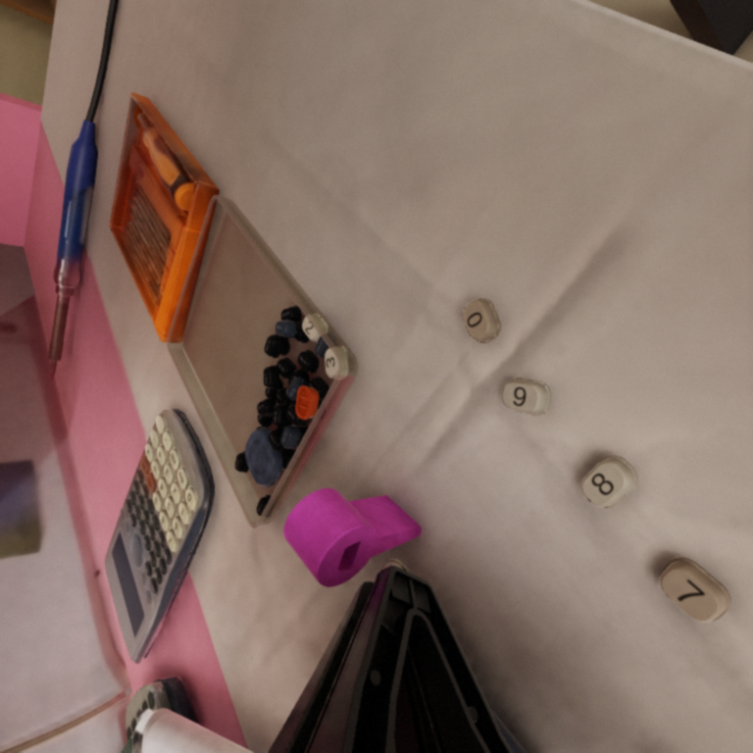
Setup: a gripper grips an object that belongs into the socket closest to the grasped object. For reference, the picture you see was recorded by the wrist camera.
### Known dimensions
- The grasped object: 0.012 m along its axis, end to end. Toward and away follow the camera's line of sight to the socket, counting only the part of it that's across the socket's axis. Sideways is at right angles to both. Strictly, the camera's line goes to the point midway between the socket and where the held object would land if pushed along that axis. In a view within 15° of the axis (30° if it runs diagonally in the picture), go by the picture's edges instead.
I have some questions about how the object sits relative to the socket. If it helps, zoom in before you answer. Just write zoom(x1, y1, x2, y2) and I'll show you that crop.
zoom(310, 520, 410, 620)
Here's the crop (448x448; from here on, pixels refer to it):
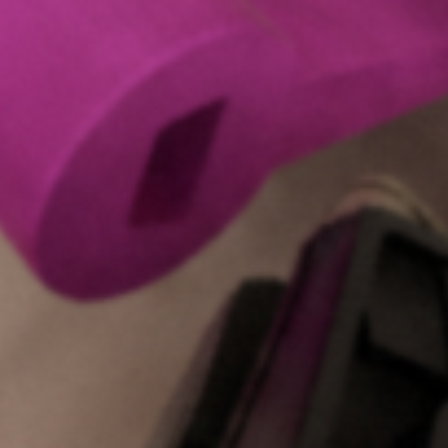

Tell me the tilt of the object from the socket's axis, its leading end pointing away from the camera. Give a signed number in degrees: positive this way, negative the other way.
-21

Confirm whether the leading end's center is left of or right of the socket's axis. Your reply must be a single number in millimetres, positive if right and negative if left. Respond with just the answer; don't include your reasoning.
4.8

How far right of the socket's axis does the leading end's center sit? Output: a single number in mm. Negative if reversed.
4.8
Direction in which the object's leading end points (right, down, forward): [-0.68, -0.64, 0.36]

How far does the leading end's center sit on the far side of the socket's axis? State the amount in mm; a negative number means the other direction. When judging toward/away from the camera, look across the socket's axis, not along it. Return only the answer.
7.4

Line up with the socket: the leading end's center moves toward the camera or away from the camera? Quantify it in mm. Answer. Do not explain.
7.4 mm toward
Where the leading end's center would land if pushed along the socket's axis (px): [275, 155]
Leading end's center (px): [324, 209]
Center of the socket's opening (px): [174, 168]
